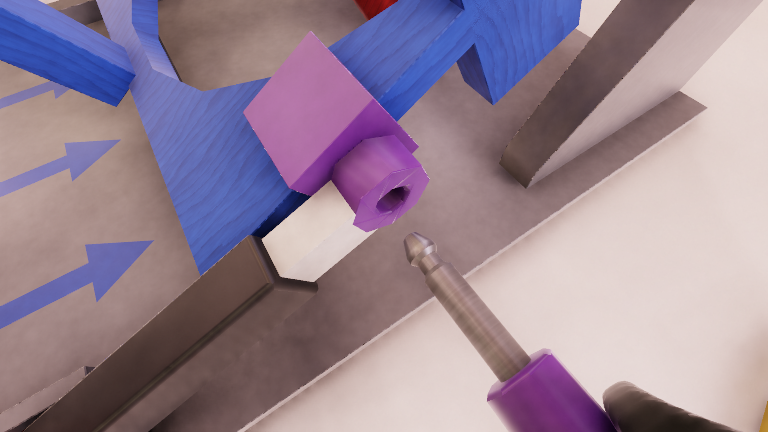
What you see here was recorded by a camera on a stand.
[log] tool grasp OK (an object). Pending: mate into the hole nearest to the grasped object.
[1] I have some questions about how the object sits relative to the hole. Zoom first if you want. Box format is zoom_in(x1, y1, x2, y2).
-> zoom_in(310, 150, 500, 340)
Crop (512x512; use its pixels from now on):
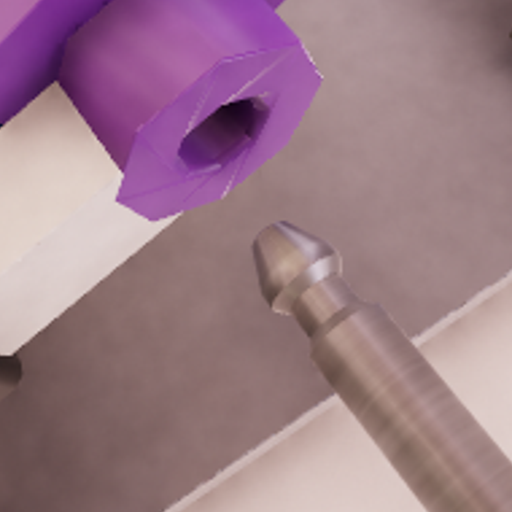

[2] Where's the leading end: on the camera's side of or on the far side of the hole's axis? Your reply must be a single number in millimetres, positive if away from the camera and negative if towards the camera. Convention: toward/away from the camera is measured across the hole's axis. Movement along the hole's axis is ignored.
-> 6

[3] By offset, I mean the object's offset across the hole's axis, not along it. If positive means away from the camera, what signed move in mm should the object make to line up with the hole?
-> -6 mm
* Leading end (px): (267, 234)
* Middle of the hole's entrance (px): (220, 137)
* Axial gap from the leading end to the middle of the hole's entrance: 8 mm
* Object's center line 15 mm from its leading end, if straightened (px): (368, 361)
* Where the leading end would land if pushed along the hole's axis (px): (218, 171)
